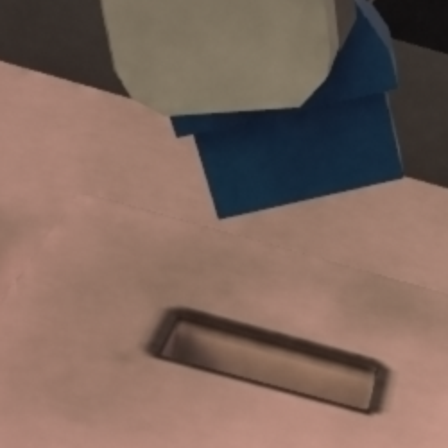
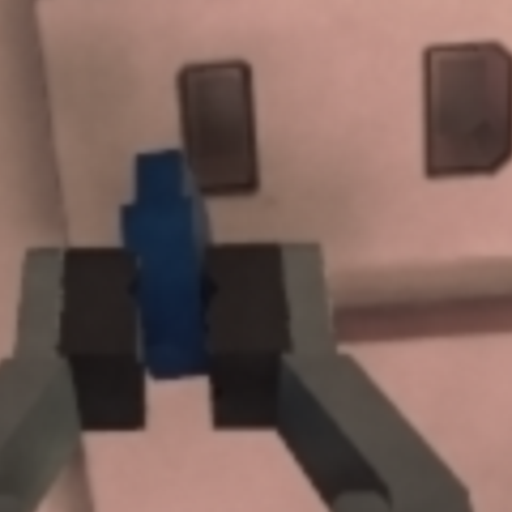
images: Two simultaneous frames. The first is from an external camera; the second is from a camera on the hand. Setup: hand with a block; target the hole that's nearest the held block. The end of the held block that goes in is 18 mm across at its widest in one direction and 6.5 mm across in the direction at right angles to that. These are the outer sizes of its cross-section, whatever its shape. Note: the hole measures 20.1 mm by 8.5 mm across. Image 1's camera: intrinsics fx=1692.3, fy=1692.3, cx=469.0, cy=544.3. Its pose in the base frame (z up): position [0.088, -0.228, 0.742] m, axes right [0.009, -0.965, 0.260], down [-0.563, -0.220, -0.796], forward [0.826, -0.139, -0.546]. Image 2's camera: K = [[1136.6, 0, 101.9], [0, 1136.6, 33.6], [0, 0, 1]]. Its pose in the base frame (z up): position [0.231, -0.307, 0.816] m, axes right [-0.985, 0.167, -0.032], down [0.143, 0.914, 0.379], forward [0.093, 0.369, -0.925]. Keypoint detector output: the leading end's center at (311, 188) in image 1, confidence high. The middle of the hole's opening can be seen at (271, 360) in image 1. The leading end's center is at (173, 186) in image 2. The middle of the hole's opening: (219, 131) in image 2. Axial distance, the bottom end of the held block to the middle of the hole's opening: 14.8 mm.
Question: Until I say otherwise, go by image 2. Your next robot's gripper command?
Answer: Swing the block's rear end 2° right and 27° to the near side, pivoting on its leading end. Twist it 10° clockwise, as seen from its rear end. Shift the block 7 mm right. Then push it straight in.
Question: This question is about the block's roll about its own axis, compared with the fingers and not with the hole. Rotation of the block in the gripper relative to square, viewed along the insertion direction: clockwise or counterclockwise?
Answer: Counterclockwise
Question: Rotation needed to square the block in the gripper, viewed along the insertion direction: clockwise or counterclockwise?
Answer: Clockwise
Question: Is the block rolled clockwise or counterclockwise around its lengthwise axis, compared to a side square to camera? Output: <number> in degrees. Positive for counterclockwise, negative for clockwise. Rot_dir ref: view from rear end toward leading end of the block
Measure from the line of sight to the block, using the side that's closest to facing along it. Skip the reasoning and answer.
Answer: 13
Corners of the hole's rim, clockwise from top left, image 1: (178, 312), (378, 367), (368, 409), (158, 353)
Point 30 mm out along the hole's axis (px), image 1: (340, 60)
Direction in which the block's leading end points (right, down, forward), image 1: [0.19, 0.85, 0.50]
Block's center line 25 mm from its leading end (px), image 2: (178, 356)
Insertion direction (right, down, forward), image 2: [0.03, -0.38, 0.92]
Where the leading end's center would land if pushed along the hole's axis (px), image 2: (171, 137)
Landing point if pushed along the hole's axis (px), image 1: (280, 325)
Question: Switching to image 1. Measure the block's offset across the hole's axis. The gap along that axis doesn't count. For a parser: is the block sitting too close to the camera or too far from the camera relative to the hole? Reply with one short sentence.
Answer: It is too far from the camera.
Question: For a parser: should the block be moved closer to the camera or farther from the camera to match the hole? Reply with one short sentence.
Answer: It should be moved closer to the camera.
